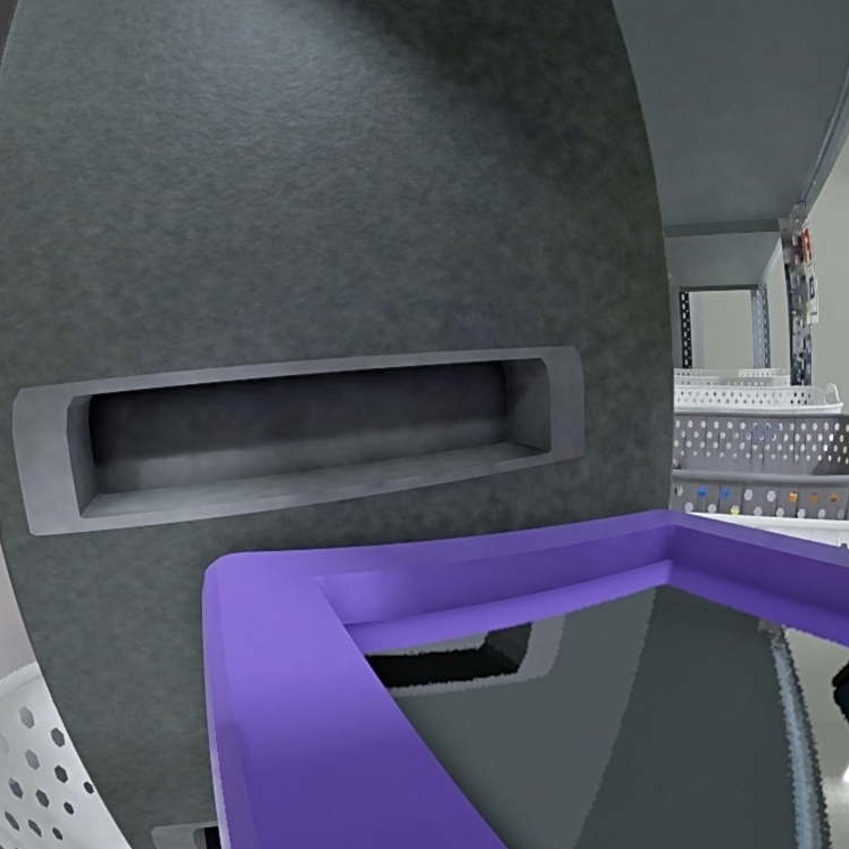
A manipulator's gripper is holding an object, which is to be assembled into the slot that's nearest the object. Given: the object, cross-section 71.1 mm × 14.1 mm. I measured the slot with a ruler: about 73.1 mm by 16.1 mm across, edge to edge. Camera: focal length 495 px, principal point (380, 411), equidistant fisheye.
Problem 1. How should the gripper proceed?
Tilt the object's rear end 3° down in the image, pivoting on its leading end. Twist it 7° counterclockwise, as seen from its rear end. Move the object 15.9 mm left and 18.9 mm up in the image. Then push it straight in.
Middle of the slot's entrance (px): (337, 430)
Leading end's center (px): (489, 581)
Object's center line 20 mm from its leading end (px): (592, 643)
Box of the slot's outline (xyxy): [62, 357, 550, 519]
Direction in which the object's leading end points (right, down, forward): [-0.34, -0.03, 0.94]
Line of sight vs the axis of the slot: 17°
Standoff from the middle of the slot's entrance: 14.6 mm
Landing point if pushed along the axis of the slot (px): (439, 546)
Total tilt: 3°
